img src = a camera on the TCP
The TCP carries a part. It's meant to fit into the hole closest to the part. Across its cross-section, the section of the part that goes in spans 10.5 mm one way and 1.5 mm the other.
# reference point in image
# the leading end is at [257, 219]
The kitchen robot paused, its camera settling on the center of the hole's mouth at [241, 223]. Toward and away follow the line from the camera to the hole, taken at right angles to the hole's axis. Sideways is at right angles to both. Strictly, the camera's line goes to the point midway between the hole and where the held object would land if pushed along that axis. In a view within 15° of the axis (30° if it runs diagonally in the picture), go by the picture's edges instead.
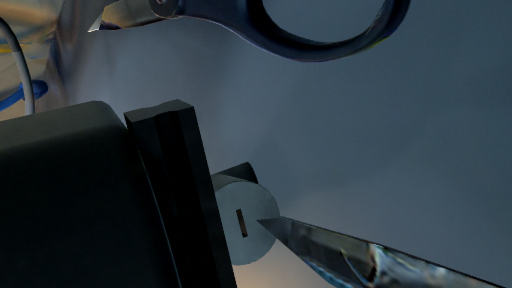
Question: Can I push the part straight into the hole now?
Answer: No. Tilt the part's back end 9° toward the viewer, pivoting on its leading end. Roll it 14° anticlockwise, as seen from its back end. Shift the part 3.5 mm toward the bottom of the picture and 3.2 mm toward the viewer. Then push it straight in.
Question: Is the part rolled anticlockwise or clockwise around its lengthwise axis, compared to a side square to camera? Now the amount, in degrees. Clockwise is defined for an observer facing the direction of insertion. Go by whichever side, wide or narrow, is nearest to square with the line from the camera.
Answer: 26° anticlockwise
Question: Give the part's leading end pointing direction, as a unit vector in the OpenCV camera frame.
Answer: [-0.50, -0.10, 0.86]
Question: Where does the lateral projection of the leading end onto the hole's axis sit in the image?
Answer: [246, 225]
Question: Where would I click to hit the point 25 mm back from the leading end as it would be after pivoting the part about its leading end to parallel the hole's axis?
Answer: [284, 231]
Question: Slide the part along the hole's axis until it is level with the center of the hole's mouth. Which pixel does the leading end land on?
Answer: [252, 217]
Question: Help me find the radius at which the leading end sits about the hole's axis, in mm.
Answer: 4.8
